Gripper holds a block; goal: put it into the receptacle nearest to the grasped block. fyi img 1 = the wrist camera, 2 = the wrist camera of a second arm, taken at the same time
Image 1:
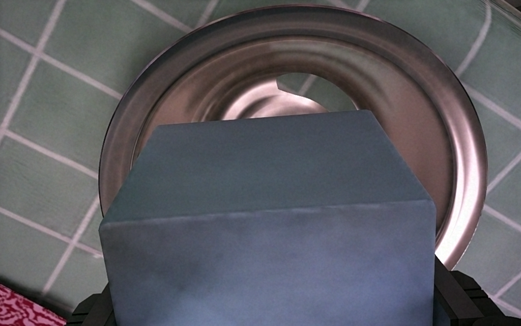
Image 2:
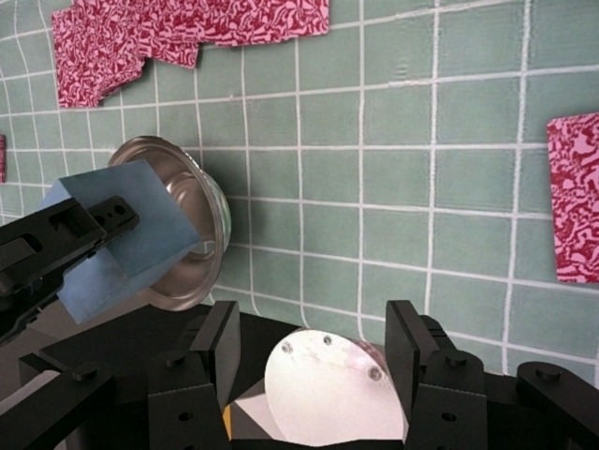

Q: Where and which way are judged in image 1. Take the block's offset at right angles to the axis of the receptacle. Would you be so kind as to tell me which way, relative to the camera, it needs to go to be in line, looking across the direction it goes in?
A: Away from the camera
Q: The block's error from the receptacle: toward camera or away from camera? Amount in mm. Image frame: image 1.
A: Toward camera, 1.0 mm.
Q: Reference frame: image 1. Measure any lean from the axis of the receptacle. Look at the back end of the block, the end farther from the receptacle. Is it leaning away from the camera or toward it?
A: Toward it
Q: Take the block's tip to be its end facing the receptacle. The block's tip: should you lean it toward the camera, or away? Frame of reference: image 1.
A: toward
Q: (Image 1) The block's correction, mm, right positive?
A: 8.5 mm
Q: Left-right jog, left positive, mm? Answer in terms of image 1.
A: -8.5 mm
